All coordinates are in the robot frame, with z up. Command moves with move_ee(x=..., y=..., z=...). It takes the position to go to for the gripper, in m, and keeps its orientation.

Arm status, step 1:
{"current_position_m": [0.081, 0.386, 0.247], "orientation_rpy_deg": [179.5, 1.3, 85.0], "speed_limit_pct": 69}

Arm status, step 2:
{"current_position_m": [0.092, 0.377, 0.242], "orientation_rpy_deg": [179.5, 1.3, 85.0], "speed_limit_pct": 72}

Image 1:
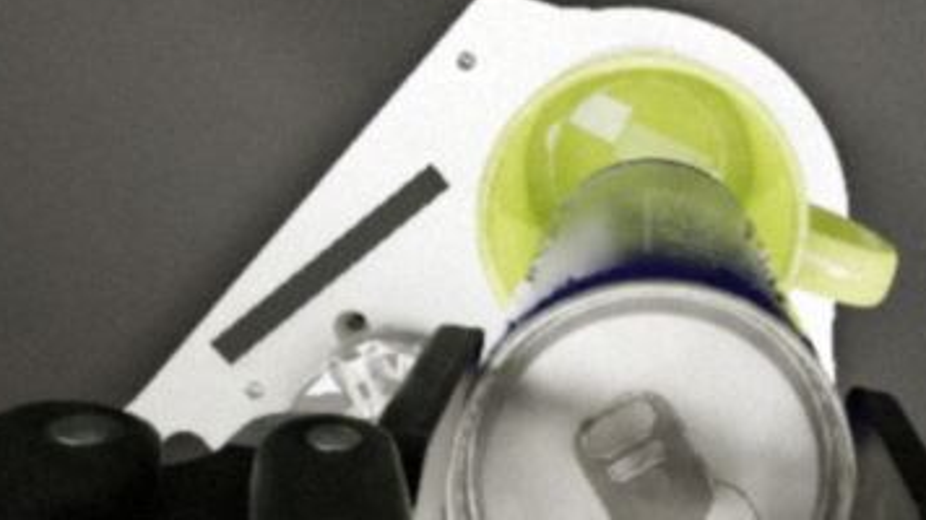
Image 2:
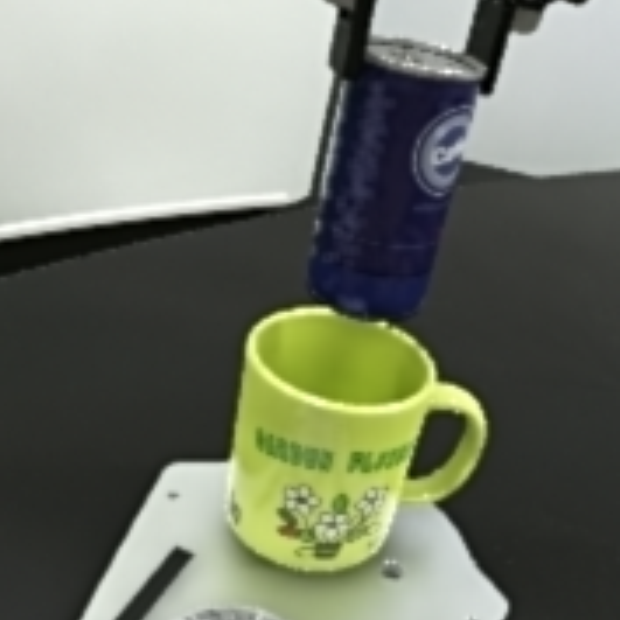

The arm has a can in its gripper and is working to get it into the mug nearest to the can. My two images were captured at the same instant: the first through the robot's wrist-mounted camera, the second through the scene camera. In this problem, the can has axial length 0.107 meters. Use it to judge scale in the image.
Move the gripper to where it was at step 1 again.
move_ee(x=0.081, y=0.386, z=0.247)
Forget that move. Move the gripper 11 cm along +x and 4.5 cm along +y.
move_ee(x=0.202, y=0.422, z=0.242)
